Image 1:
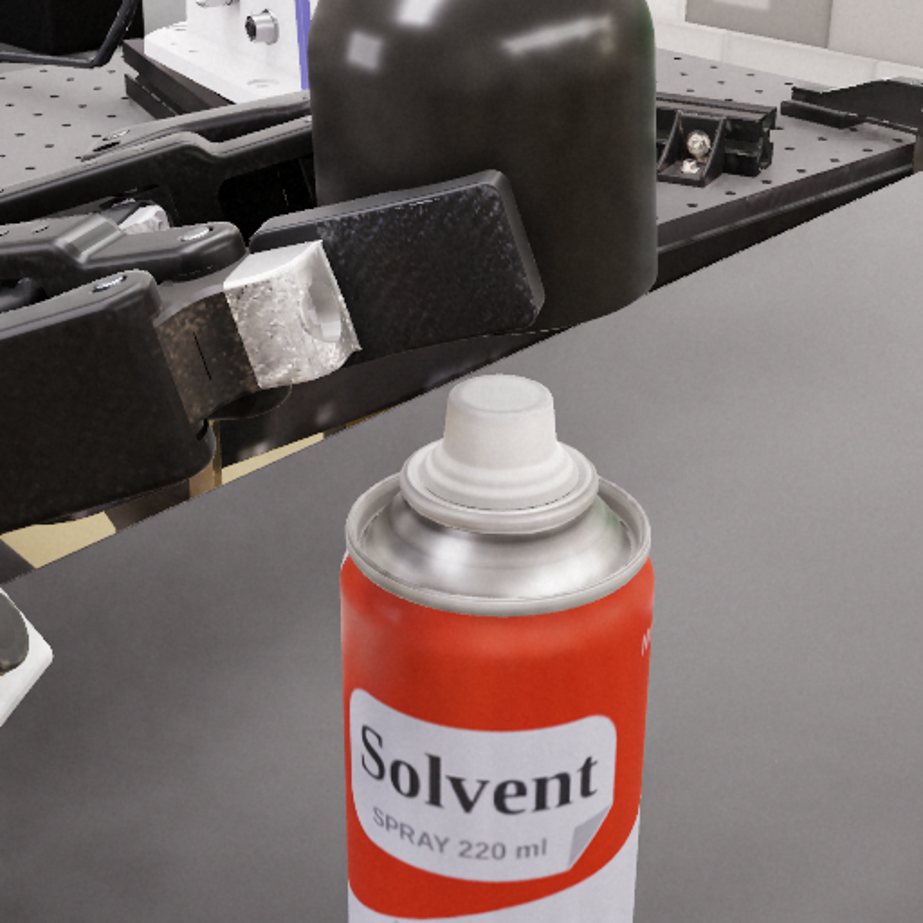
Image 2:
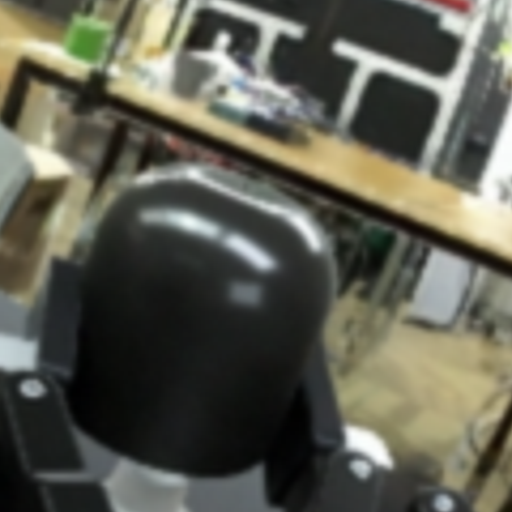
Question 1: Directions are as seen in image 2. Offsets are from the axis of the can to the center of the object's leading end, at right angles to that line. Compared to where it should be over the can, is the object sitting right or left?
left
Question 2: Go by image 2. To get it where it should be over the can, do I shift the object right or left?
right
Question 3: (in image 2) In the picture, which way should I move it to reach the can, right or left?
right
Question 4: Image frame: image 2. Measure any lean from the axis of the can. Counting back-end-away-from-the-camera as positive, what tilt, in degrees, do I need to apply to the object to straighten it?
2.9 degrees
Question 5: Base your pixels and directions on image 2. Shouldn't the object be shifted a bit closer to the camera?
No
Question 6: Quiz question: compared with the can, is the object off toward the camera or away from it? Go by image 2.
Toward it
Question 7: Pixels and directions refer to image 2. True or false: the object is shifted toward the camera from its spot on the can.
True
